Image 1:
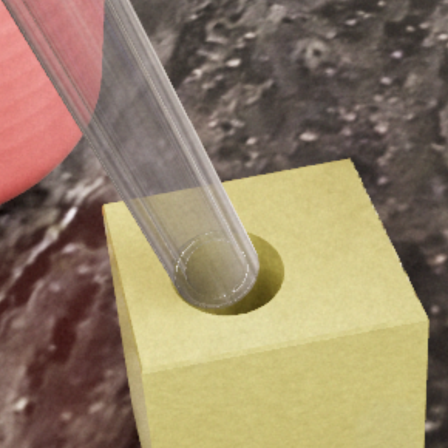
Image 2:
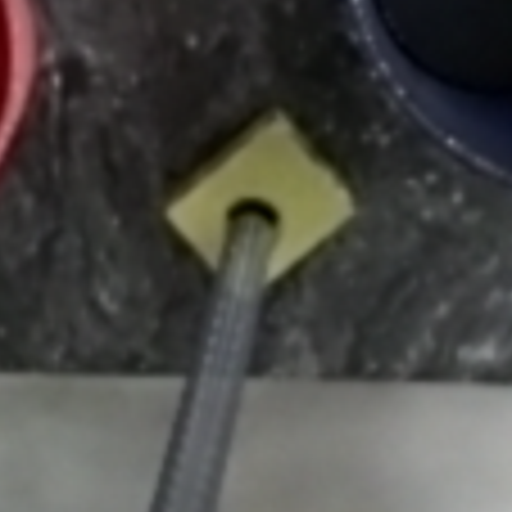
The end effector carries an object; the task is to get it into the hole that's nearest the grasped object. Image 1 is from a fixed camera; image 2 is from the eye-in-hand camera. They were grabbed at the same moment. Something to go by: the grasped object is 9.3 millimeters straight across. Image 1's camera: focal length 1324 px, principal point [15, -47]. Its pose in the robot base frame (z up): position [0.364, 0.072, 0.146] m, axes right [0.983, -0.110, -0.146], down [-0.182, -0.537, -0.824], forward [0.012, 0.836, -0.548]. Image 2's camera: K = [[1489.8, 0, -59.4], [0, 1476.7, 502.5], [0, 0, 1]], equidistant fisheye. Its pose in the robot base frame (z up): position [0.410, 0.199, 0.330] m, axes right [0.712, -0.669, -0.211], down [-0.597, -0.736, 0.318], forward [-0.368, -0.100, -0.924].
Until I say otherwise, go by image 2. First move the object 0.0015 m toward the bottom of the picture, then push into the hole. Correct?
No. That move goes the wrong way. Tilt the object's back end 4° to the right and 17° toward the top of the picture, pivoting on its leading end. Move the object 0.0015 m toward the top of the picture. Then slide it straight in.
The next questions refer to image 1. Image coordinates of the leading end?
[215, 269]
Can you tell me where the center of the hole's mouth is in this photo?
[226, 271]
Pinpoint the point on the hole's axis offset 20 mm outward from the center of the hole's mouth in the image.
[214, 131]
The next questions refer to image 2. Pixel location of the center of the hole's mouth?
[251, 227]
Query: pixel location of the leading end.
[249, 236]
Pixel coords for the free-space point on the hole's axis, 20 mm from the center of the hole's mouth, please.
[250, 242]
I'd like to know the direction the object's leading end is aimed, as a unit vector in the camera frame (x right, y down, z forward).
[0.27, -0.58, 0.77]
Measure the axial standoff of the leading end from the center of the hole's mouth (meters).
0.0015 m
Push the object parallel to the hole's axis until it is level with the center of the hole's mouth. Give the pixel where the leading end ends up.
[249, 235]
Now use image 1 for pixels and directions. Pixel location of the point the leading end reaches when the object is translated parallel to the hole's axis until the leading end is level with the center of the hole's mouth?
[216, 279]
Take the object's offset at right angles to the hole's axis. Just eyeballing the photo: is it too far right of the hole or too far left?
It's too far left.
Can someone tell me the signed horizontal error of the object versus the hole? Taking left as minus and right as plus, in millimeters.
-1.1 mm
